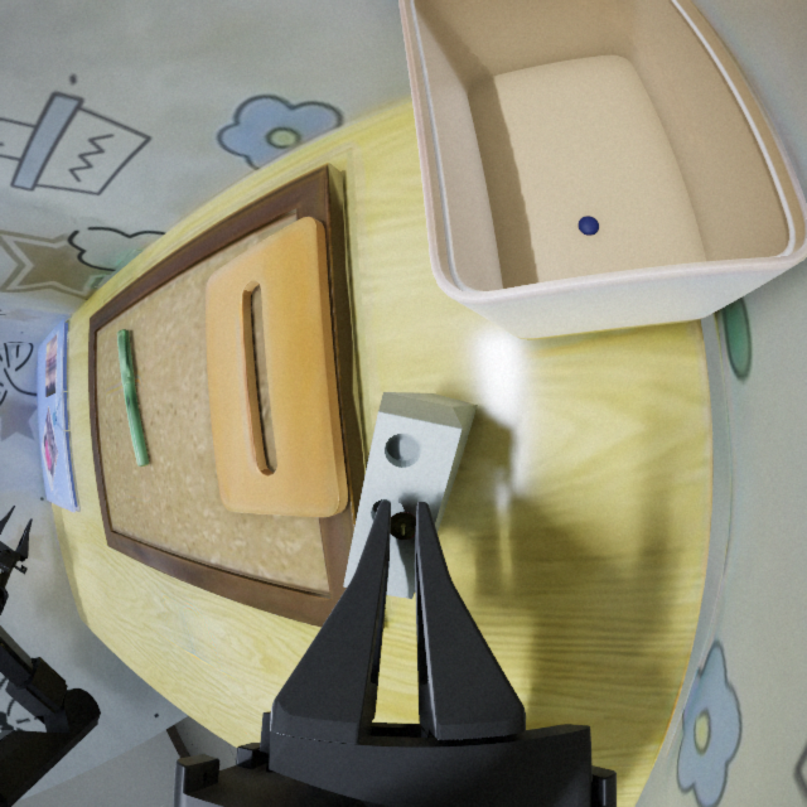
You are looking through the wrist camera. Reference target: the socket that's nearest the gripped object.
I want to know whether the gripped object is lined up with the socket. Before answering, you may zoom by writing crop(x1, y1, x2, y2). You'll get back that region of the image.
crop(320, 460, 450, 590)
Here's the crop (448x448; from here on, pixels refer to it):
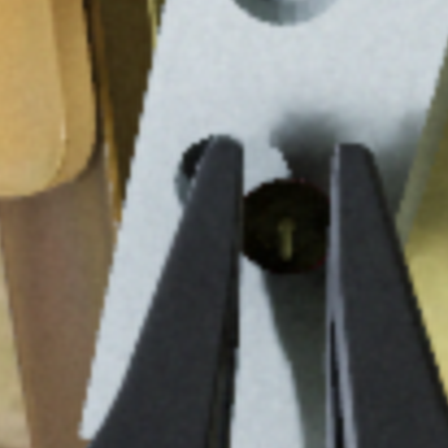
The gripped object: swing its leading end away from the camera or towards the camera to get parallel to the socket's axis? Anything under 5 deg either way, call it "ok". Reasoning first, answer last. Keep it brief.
If it were straight, the gripped object would be seen about 31° from end-on
It's seen about 23° from end-on
Its rear end leans 31 - 23 = 8° towards the camera, so its leading end points away from the camera
Final answer: Towards
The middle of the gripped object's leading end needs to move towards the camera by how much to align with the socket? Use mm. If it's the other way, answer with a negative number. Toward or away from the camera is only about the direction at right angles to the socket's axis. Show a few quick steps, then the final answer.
Leading end at (286, 218), socket at (233, 185)
Gap along the axis ≈ 3.1 mm
Pushed straight in, it lands at (286, 203)
Its miss has a component of 16.4 px away from the camera
Scale that way ≈ 8.05 px/mm
Offset = 16.4 / 8.05 = 2.0 mm
Final answer: +2.0
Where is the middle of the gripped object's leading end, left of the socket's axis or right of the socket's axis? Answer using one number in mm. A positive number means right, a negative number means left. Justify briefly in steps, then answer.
Leading end at (286, 218), socket at (233, 185)
Gap along the axis ≈ 3.1 mm
Pushed straight in, it lands at (286, 203)
Its miss has a component of 53.6 px right
Scale that way ≈ 9.42 px/mm
Offset = 53.6 / 9.42 = 5.7 mm
Final answer: +5.7
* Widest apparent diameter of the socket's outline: 119 px
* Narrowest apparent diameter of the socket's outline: 101 px
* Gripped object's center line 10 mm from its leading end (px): (286, 257)
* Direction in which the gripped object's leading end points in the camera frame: [0.00, -0.09, 1.00]
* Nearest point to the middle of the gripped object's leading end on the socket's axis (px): (232, 199)
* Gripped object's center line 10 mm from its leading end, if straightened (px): (286, 269)
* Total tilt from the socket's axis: 8 deg
